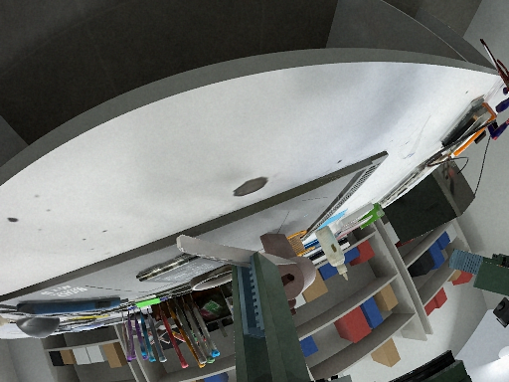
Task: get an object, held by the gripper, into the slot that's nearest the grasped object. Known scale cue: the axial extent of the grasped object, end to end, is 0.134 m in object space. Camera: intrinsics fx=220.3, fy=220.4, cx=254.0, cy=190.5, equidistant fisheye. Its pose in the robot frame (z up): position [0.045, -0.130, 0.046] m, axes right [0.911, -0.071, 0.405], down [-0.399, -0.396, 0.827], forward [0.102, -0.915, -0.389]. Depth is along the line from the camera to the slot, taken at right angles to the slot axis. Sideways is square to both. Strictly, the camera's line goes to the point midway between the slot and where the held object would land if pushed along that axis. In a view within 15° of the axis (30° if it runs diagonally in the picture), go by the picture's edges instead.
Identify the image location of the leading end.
(287, 266)
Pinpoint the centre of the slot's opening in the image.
(284, 281)
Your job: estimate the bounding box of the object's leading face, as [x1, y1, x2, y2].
[278, 262, 296, 270]
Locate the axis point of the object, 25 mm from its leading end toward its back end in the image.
(277, 264)
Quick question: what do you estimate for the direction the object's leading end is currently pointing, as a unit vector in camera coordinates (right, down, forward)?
[0.45, 0.36, 0.81]
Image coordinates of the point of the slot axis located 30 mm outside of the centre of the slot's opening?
(271, 287)
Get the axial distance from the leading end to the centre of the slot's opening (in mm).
4.3
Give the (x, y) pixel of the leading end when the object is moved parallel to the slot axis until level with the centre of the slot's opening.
(288, 265)
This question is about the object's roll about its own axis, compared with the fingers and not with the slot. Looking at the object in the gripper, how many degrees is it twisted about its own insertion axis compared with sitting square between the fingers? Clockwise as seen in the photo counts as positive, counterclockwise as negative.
5°
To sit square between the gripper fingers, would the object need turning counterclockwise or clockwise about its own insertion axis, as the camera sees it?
Counterclockwise
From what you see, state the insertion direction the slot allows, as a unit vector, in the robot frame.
[0.43, -0.90, 0.00]
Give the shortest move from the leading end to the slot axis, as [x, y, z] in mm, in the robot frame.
[-10.1, -4.9, 11.4]
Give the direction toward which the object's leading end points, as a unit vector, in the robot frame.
[0.35, -0.92, 0.17]
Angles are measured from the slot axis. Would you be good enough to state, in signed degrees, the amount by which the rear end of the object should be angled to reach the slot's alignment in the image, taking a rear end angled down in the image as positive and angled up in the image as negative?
+10°
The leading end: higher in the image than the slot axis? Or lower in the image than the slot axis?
Higher
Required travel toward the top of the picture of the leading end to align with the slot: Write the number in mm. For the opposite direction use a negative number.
-11.4
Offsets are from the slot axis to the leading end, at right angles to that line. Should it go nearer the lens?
No
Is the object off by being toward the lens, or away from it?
Toward the lens, 11.2 mm.
